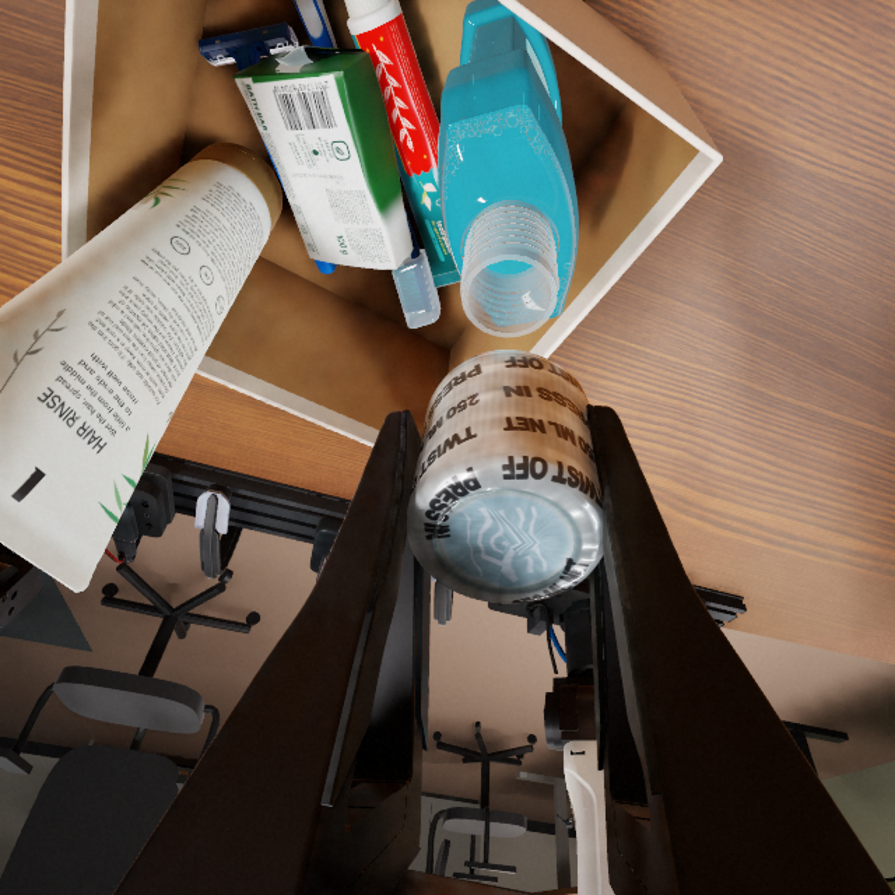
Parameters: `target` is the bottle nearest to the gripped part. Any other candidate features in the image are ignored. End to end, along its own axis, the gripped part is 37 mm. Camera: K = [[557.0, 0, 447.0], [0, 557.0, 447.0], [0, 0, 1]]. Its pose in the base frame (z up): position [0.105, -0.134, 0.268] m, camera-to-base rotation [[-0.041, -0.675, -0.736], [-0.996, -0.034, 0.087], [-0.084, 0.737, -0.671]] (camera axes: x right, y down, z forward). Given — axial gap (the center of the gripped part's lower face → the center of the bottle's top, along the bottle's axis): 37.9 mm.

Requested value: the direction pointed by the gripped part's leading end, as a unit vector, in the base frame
[-0.20, -0.01, -0.98]

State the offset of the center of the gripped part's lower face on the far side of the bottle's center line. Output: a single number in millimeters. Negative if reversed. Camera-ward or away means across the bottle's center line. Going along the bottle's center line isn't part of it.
3

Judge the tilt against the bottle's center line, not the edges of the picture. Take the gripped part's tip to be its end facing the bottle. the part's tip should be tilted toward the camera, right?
yes

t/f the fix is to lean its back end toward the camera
false

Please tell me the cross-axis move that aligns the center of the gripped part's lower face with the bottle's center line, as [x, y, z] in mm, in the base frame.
[3.2, 0.2, 0.0]
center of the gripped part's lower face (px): [507, 415]
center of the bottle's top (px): [509, 298]
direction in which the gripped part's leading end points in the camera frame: [0.10, -0.59, 0.80]
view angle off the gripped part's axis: 32.7 deg
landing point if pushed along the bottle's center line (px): [509, 309]
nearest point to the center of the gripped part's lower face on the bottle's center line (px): [507, 403]
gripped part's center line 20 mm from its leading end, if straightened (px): [506, 491]
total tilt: 11.4 deg
